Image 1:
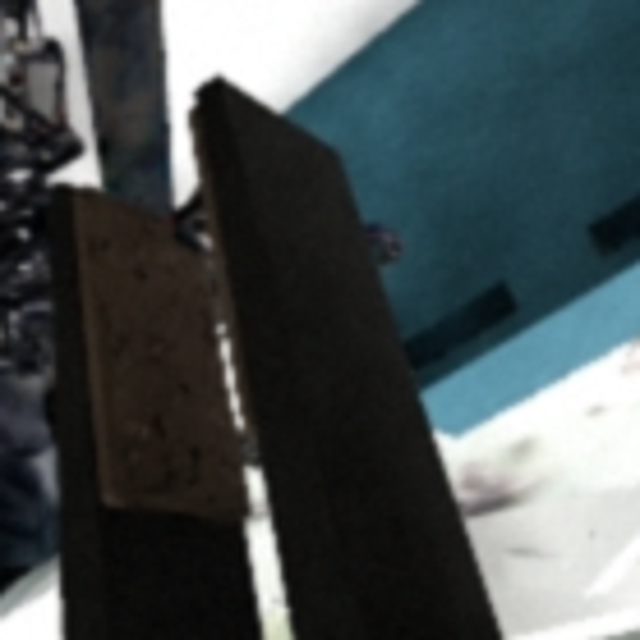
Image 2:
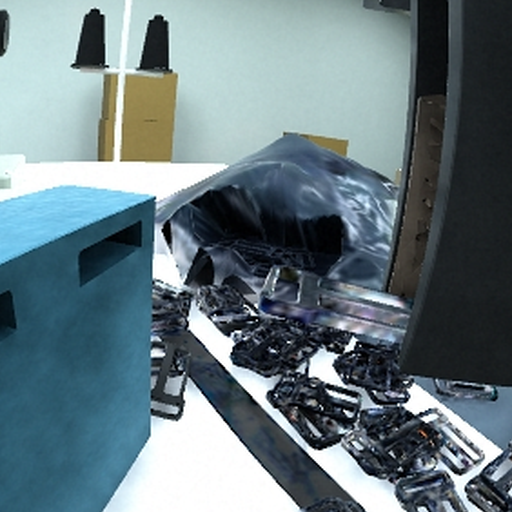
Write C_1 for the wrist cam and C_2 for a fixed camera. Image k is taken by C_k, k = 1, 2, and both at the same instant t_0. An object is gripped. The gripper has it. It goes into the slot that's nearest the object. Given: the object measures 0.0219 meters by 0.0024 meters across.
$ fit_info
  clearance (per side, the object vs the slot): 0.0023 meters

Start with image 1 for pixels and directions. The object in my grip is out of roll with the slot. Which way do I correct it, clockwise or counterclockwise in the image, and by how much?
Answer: Counterclockwise, by 4°.

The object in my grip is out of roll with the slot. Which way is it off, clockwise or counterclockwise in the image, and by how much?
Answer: Clockwise, by 4°.

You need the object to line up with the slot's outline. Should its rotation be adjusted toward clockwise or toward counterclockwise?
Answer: It should be adjusted toward counterclockwise.

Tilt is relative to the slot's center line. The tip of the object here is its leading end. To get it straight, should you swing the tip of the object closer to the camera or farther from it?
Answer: farther

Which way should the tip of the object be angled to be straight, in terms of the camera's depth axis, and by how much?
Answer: Away from the camera, 4°

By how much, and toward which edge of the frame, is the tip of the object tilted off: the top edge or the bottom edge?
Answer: 2° toward the bottom edge

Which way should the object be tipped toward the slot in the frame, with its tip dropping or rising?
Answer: rising

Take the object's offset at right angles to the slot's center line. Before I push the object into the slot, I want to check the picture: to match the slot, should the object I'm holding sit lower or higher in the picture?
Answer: lower
